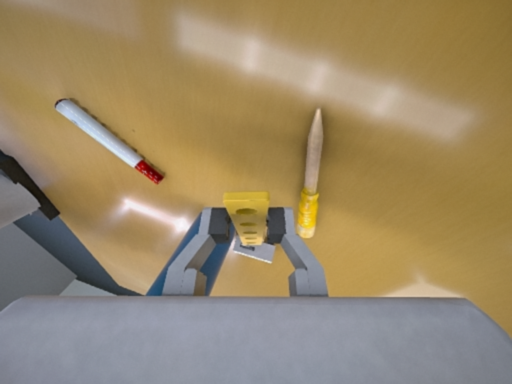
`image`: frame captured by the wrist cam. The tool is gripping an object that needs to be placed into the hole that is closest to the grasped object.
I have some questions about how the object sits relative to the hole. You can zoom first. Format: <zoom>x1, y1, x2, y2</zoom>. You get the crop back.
<zoom>200, 200, 300, 300</zoom>
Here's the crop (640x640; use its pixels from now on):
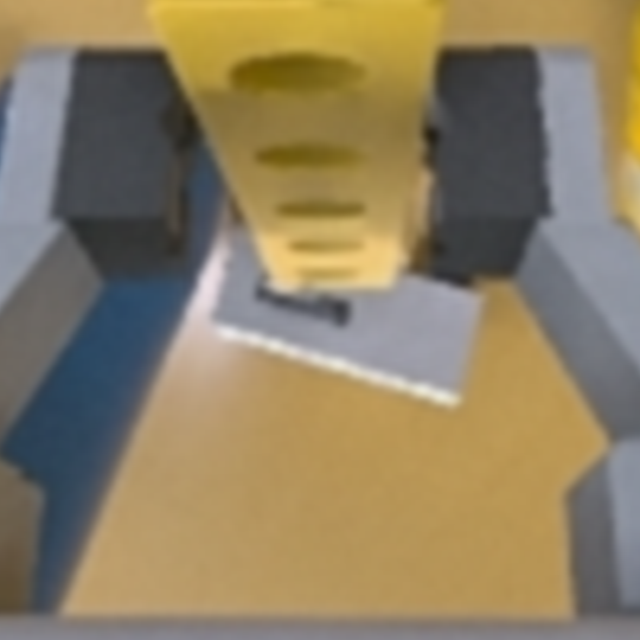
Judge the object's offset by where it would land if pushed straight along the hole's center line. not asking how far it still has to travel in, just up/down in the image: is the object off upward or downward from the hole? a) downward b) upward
a
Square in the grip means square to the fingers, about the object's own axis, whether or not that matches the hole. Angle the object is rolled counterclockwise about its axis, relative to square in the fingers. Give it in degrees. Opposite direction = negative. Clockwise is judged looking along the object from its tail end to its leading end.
0
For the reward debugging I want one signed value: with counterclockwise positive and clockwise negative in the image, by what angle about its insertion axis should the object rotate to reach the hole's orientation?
-16°
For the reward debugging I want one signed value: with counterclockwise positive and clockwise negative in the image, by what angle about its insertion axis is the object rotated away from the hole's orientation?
16°
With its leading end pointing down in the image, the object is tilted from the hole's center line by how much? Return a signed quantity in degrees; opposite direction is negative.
-1
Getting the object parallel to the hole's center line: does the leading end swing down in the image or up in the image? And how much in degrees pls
down, 1°
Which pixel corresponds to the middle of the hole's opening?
(303, 300)
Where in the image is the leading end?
(333, 274)
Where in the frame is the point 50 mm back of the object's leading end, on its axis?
(329, 227)
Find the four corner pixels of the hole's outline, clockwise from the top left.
(260, 275), (353, 302), (346, 327), (253, 299)
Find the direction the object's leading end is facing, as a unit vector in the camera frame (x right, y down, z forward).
[-0.01, 0.40, 0.92]
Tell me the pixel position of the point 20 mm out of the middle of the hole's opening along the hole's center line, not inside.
(298, 288)
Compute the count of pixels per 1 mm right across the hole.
4.1
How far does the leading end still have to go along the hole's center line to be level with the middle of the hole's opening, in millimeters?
Unclear when looking along the axis: probably 42 to 73 mm. A look from the side would help.
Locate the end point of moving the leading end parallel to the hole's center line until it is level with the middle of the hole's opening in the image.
(340, 316)
